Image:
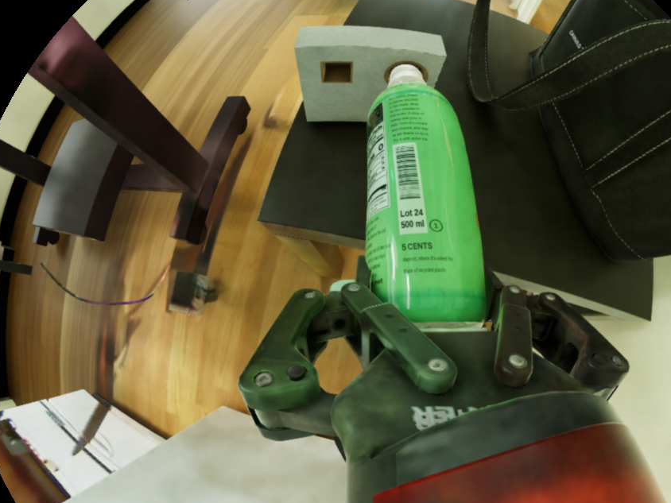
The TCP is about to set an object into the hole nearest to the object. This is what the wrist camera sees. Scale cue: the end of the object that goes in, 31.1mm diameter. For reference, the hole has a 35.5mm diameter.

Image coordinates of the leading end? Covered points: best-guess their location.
[405, 75]
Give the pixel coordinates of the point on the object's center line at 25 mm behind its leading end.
[407, 92]
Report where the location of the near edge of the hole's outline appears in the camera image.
[404, 63]
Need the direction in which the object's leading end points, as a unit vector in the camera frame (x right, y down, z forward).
[0.00, -0.99, 0.16]
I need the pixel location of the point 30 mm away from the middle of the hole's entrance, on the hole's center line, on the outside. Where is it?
[408, 97]
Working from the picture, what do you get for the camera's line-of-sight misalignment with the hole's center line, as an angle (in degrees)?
42
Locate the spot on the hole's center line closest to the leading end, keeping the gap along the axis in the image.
[407, 88]
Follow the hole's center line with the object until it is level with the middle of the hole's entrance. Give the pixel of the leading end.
[404, 63]
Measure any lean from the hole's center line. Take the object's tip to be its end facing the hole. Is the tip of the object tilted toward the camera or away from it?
away
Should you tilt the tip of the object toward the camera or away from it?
toward
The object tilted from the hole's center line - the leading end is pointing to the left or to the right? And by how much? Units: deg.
1° left
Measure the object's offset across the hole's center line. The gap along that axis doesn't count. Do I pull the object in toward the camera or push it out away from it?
Push it out away from the camera, 17.7 mm.
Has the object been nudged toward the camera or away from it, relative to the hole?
Toward it
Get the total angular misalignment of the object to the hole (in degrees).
5
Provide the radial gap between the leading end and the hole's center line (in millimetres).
17.7
